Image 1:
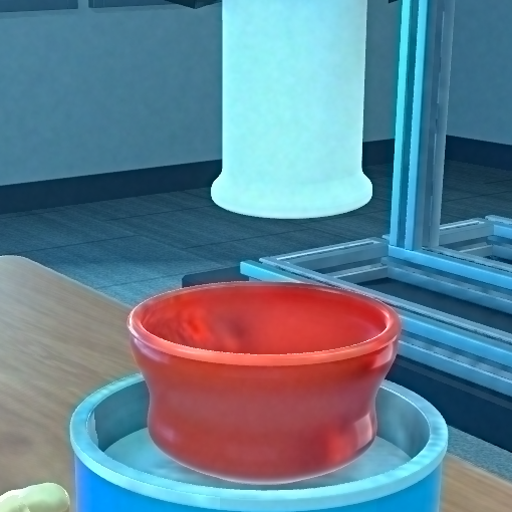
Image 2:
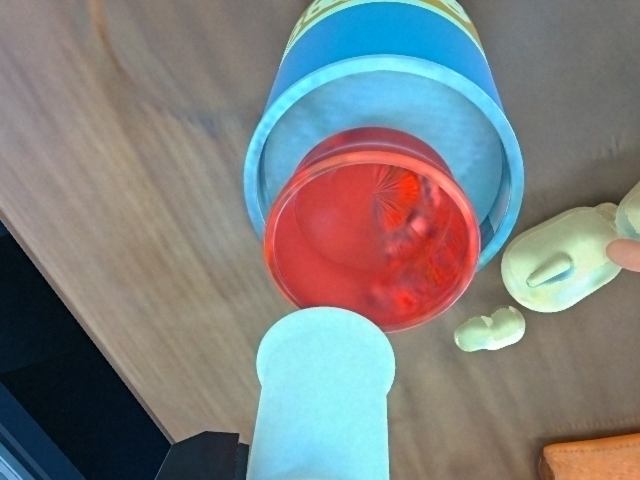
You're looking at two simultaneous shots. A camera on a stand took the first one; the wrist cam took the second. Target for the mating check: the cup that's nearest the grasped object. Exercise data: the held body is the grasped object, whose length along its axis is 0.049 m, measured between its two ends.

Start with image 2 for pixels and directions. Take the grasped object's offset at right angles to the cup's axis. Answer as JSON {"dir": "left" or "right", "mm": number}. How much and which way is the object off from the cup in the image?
{"dir": "left", "mm": 8}

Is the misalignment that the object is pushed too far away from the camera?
Yes

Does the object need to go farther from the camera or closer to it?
Closer to the camera, by 18 mm.

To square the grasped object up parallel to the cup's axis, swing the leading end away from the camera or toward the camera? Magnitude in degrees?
toward, 4°

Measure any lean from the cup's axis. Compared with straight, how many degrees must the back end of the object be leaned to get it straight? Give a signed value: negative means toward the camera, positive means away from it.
+4°

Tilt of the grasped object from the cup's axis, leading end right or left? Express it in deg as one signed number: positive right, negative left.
-1

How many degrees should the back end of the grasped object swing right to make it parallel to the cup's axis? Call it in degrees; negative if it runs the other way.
-1

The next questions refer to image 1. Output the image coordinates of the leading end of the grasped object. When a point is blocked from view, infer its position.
(291, 196)

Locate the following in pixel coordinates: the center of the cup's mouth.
(262, 314)

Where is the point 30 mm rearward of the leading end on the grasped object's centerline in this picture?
(293, 28)

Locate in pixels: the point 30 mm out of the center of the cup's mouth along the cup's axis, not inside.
(265, 141)

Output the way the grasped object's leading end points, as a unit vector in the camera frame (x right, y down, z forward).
[0.04, 0.91, 0.41]

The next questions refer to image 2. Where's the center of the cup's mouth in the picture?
(370, 252)

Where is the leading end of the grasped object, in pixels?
(325, 362)

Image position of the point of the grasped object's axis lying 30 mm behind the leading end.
(319, 467)

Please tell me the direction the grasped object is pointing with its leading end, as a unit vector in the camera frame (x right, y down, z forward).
[0.05, -0.48, 0.88]

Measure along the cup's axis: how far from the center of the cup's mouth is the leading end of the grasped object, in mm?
17 mm

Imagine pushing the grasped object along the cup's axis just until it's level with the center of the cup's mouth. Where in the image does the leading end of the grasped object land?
(330, 312)

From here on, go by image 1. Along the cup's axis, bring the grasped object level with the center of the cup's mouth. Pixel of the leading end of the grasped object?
(288, 286)

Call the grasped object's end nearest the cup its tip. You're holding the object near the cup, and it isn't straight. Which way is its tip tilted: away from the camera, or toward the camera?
away
